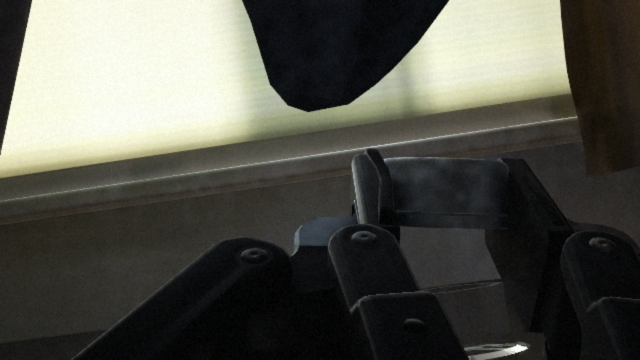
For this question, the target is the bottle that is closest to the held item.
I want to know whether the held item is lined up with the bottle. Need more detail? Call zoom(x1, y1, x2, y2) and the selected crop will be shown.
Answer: zoom(350, 150, 540, 340)
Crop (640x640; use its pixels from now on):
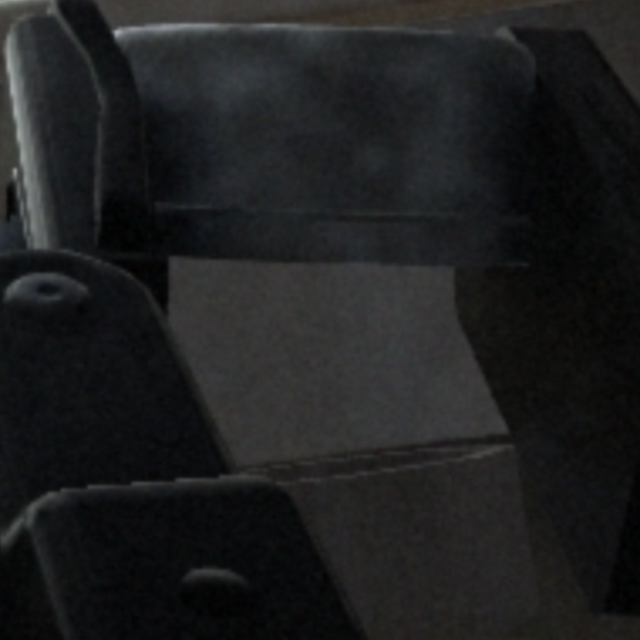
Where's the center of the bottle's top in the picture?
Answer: [327, 468]
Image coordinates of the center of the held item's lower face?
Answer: [305, 254]
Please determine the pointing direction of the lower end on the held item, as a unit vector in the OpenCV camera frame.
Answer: [-0.03, 1.00, -0.02]
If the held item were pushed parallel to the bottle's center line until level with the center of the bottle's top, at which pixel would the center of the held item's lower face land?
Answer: [335, 465]
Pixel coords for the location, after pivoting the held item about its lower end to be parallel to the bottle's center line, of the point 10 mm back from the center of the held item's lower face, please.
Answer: [283, 101]
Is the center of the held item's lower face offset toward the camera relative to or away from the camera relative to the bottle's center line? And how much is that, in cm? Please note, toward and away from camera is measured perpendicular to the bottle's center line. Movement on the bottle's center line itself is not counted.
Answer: Can't tell exactly from this view: probably between 0.1 cm toward and 1.5 cm away. A closer look or another angle would help.
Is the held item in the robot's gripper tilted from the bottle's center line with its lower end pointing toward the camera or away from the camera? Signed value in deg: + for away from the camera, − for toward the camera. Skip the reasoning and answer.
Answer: +3.7
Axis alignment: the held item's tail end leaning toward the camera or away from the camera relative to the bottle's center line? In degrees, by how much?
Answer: Toward, 3.7 deg
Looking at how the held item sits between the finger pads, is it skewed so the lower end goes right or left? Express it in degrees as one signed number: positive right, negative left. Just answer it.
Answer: -0.2
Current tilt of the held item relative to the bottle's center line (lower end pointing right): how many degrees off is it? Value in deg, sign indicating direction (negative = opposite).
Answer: -9.7
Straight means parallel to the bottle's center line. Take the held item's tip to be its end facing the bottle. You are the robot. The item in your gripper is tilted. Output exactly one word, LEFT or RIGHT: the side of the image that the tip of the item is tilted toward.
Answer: LEFT
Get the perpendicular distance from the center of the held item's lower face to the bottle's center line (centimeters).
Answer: 0.3 cm
